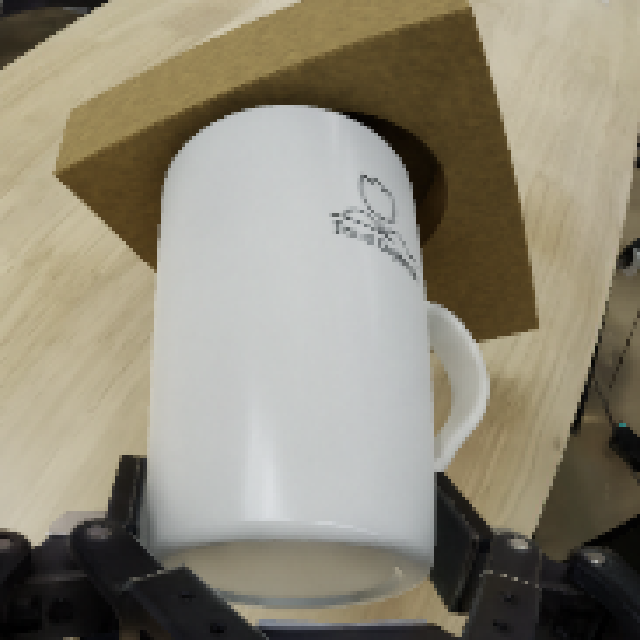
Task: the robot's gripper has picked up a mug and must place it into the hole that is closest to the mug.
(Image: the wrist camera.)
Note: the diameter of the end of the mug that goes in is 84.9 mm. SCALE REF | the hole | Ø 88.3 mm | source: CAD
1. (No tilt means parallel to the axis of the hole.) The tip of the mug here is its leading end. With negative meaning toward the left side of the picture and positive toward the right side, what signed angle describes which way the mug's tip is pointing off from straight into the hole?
+2°
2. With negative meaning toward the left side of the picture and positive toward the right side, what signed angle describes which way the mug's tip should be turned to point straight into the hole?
-2°
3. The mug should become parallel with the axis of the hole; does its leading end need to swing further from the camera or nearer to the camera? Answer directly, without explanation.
nearer
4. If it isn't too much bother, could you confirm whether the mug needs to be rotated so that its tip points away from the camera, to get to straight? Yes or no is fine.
No
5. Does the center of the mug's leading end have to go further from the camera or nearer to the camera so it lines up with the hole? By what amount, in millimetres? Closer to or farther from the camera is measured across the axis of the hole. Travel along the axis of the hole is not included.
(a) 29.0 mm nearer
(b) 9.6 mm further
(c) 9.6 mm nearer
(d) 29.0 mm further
b
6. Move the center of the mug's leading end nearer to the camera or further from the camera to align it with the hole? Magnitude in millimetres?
further, 9.6 mm
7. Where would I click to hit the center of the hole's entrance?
[327, 207]
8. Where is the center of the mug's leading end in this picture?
[287, 206]
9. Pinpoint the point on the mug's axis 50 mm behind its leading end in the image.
[291, 318]
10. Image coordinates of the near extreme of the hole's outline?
[318, 109]
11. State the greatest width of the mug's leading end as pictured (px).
248 px
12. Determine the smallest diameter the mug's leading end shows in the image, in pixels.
182 px
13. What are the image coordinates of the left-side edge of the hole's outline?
[206, 219]
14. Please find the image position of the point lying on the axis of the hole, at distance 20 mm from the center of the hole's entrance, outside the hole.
[332, 248]
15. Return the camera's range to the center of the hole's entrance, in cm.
23.3 cm
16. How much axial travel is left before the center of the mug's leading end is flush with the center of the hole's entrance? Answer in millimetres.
7.3 mm
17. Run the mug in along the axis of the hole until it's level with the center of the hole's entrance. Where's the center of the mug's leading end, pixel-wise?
[286, 191]
